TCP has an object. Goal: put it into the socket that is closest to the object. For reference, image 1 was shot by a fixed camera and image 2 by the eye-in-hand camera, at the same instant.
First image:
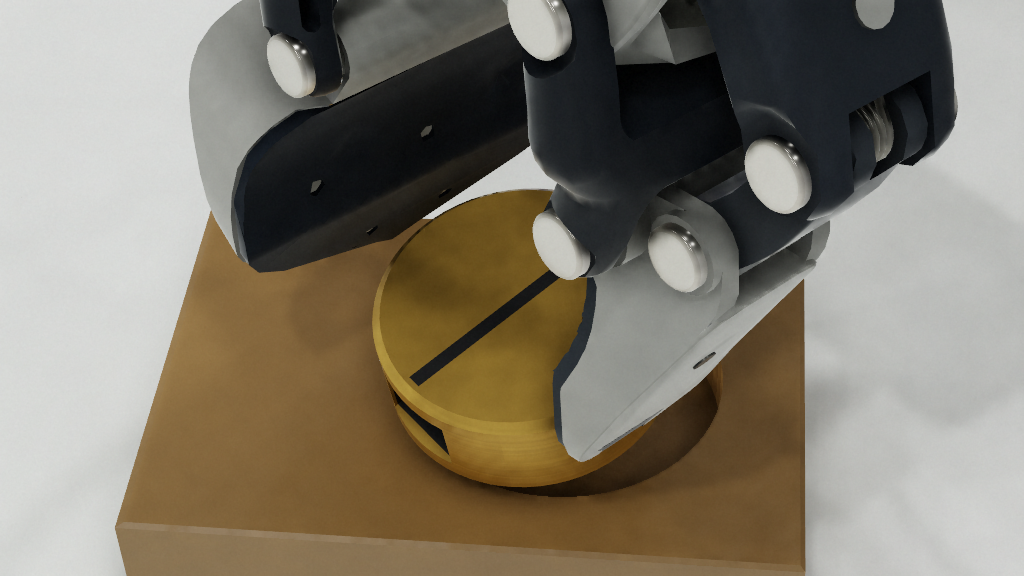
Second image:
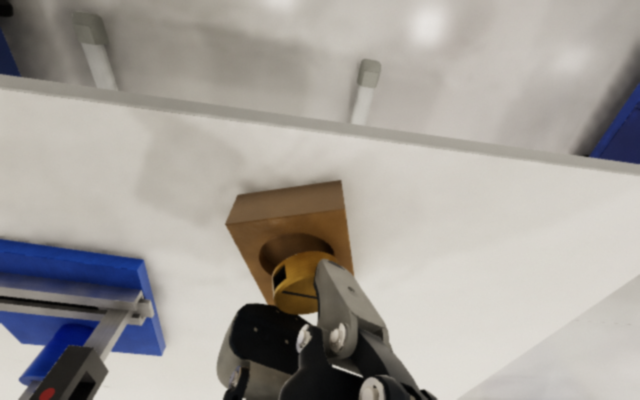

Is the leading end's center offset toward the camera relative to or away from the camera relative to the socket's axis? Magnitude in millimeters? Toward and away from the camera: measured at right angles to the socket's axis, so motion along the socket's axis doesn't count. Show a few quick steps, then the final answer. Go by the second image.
The second image: leading end at (306, 272), socket at (297, 260)
The first image: leading end at (532, 366), socket at (562, 373)
Let g be the gap along the axis, d the offset away from the second image's camera, and s the offset to the right in the second image
s ≈ 5.7 mm
In the second image it looks 6.5 mm out along the axis: 0.77 g + 0.63 d - 0.01 s = 6.5
In the first image it looks -4.2 mm across the axis (right is positive): -0.95 d - 0.33 s = -4.2
Solving: g = 6.5 mm, d = 2.4 mm
So: Away, 2.4 mm

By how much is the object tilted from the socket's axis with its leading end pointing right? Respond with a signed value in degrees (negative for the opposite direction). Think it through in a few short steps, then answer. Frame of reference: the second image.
Leading end at (306, 272)
10 mm back along its center line: (309, 287)
If it were straight, that would be at (305, 286)
The difference has a component of 3.7 px right
At about 1.79 px/mm, that's 3.7 / 1.79 = 2.1 mm
Its tail end leans asin(2.1 / 10) = 12° that way, so its leading end points left
So: -12

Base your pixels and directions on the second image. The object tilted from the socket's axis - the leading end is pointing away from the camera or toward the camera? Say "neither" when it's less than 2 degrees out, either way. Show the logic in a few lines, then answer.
If it were straight, the object would be seen about 53° from end-on
It's seen about 56° from end-on
Its tail end leans 56 - 53 = 3° away from the camera, so its leading end points toward the camera
So: Toward

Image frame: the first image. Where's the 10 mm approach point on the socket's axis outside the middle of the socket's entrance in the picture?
(562, 324)

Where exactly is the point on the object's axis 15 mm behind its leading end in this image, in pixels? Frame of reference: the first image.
(519, 305)

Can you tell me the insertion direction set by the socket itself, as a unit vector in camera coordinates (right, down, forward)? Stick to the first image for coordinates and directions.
[0.02, 0.72, 0.70]

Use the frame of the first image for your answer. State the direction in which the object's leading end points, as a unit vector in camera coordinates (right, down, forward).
[0.13, 0.57, 0.81]

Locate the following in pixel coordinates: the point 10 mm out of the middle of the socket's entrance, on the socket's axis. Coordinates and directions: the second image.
(296, 274)

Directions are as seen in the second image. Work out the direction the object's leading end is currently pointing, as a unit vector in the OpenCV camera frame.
[-0.21, -0.63, 0.75]

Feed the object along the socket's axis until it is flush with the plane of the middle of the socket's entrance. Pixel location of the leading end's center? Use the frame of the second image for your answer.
(306, 263)

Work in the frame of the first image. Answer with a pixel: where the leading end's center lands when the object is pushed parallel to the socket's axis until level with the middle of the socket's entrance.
(532, 397)

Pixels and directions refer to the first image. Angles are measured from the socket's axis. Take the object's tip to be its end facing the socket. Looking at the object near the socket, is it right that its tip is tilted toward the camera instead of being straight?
No

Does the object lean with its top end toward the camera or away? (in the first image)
toward
